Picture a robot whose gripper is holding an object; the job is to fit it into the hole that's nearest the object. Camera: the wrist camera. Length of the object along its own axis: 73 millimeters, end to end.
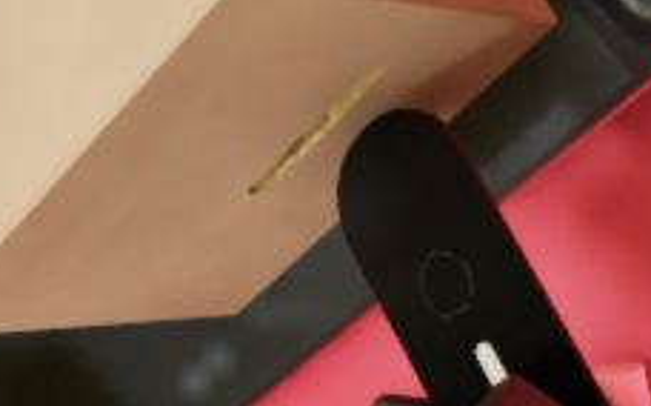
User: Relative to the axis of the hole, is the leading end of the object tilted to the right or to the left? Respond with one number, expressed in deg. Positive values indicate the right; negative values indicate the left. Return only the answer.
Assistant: 0
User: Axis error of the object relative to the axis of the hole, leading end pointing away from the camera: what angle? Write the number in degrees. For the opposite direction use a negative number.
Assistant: -1
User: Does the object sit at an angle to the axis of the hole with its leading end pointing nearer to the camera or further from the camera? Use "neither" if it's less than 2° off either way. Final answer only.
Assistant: neither
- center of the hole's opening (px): (311, 135)
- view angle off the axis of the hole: 66°
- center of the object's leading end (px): (366, 128)
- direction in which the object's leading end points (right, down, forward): [-0.43, -0.85, 0.32]
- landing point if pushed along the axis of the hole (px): (363, 123)
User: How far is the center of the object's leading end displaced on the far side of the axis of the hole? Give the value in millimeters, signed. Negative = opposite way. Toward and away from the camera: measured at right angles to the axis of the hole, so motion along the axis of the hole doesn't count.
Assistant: 3.3
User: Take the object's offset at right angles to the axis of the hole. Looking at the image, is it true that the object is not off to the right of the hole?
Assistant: No
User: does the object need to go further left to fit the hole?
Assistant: yes
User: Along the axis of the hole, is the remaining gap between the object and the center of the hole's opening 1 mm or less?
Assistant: yes
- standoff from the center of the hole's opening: 0.6 mm
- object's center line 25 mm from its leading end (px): (487, 349)
